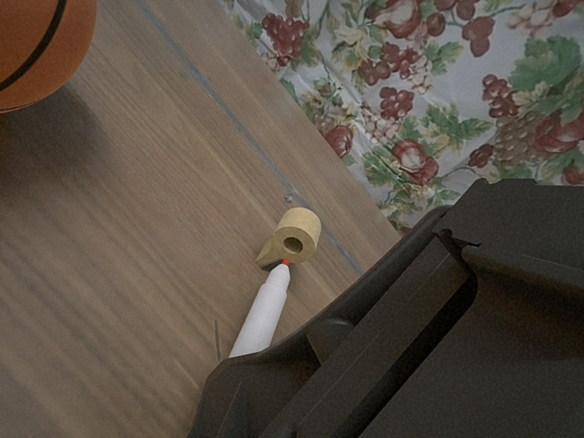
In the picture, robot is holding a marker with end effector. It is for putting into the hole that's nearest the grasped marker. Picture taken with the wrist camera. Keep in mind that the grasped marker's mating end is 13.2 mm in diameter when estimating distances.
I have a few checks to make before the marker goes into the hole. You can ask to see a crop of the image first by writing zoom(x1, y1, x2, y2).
zoom(210, 210, 340, 340)
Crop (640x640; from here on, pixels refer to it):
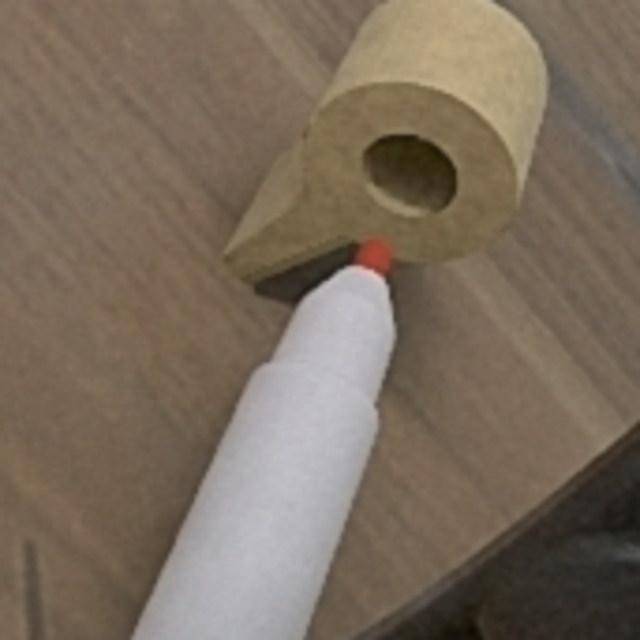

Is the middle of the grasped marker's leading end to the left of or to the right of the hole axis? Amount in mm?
0.2 mm left

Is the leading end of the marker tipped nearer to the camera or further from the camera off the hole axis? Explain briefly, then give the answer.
If it were straight, the marker would be seen about 41° from end-on
It's seen about 51° from end-on
Its rear end leans 51 - 41 = 10° further from the camera, so its leading end points nearer to the camera
Answer: nearer

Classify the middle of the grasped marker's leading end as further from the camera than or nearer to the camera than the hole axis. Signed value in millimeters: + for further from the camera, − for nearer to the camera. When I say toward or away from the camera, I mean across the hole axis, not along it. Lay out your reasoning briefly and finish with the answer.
Leading end at (381, 239), hole at (408, 176)
Gap along the axis ≈ 12.1 mm
Pushed straight in, it lands at (402, 186)
Its miss has a component of 12.1 px further from the camera
Scale that way ≈ 5.51 px/mm
Offset = 12.1 / 5.51 = 2.2 mm
Answer: 2.2

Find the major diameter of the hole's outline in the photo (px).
101

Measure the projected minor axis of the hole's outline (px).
80

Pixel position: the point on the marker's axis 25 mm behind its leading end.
(320, 389)

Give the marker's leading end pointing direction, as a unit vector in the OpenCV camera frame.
[0.28, -0.62, 0.73]

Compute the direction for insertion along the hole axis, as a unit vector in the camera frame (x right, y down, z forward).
[0.23, -0.49, 0.84]

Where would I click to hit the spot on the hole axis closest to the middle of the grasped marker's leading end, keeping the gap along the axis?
(387, 228)
